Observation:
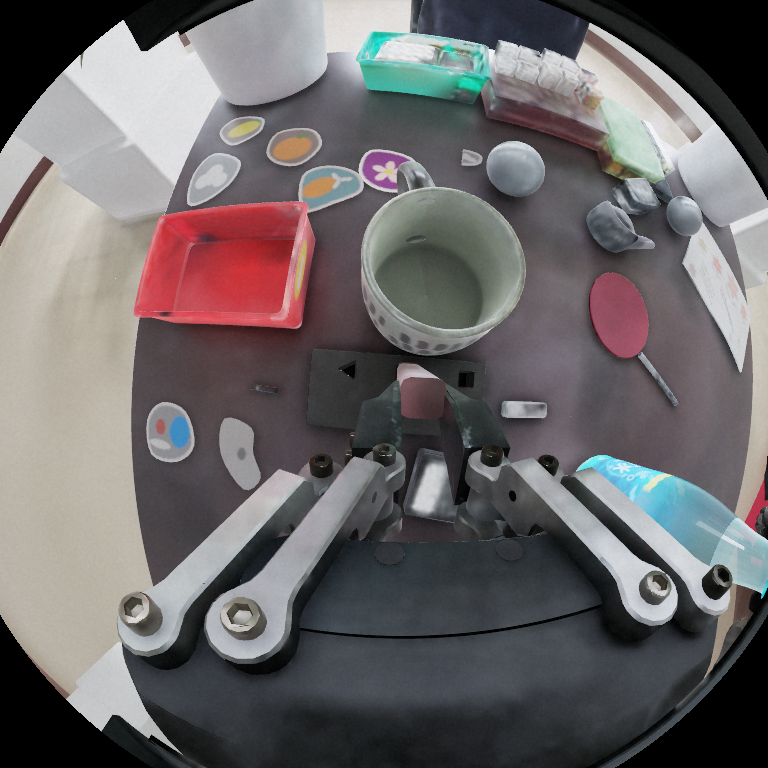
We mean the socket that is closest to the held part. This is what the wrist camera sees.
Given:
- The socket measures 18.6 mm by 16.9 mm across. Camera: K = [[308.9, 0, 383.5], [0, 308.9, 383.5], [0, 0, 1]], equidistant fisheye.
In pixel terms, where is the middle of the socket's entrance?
(408,374)

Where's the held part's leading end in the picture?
(408,373)

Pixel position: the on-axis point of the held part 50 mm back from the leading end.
(412,380)

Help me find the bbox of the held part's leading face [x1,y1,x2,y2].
[396, 363, 420, 384]

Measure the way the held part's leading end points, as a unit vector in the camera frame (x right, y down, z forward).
[0.03, -0.11, 0.99]

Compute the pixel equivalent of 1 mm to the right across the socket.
1.4

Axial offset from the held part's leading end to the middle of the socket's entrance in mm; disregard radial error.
Unclear when looking along the axis: about 0 to 7 mm. A look from the side would settle it.

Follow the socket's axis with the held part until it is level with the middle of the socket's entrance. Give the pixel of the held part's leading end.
(408,374)

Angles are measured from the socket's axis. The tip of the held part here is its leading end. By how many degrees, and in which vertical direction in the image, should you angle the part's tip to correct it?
7° down

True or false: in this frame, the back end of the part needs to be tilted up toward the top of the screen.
True

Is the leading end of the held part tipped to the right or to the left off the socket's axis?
Right

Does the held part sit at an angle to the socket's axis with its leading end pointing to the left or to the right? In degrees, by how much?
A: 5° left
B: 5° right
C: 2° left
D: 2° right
D
